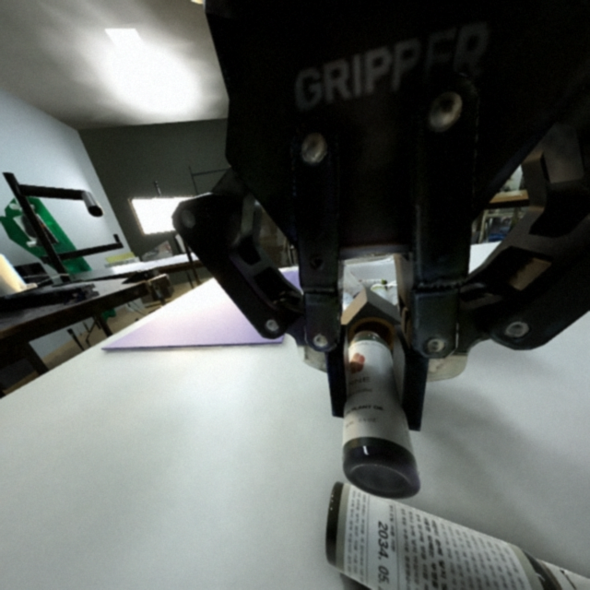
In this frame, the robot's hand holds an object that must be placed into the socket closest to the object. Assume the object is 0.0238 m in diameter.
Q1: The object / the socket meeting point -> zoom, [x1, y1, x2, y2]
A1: [220, 240, 510, 530]
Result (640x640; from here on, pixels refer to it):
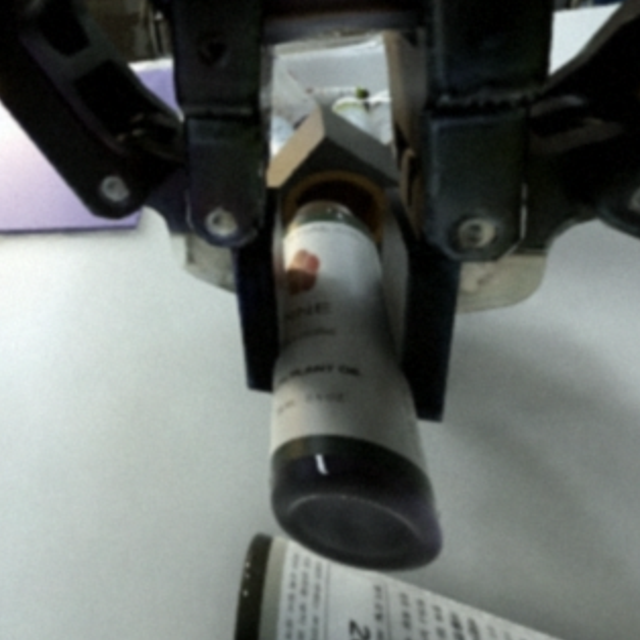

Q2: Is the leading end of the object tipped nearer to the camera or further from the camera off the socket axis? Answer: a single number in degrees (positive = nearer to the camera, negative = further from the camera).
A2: 3.5

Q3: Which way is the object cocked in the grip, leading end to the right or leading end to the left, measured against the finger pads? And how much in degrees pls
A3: 1.1 degrees left

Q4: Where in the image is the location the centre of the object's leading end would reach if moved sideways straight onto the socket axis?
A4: [337, 230]

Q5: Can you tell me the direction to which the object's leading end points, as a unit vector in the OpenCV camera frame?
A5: [0.26, -0.44, 0.86]

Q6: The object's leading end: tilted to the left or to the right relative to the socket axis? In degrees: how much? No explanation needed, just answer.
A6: 0.6 degrees right

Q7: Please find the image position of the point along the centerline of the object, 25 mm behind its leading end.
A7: [330, 291]

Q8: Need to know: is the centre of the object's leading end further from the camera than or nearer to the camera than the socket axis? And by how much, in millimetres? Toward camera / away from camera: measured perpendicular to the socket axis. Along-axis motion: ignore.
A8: 3 mm nearer

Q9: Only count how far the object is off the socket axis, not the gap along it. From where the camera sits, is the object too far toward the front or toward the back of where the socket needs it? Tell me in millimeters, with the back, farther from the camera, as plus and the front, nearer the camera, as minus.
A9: -3 mm

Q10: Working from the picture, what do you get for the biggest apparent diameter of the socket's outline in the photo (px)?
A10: 88

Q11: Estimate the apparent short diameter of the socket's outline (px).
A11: 69

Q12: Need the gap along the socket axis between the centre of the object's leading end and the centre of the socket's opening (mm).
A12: 8

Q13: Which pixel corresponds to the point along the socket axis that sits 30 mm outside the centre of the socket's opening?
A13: [346, 287]

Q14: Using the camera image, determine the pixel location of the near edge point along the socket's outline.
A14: [331, 179]

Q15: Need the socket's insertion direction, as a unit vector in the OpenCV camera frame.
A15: [0.26, -0.38, 0.89]

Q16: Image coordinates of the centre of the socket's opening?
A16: [335, 215]

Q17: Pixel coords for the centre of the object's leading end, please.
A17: [323, 223]

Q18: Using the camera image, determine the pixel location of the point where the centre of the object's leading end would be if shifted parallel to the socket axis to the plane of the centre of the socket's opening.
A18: [322, 208]

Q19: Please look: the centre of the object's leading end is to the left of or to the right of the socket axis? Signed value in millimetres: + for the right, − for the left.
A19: -3

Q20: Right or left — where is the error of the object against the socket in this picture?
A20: Left
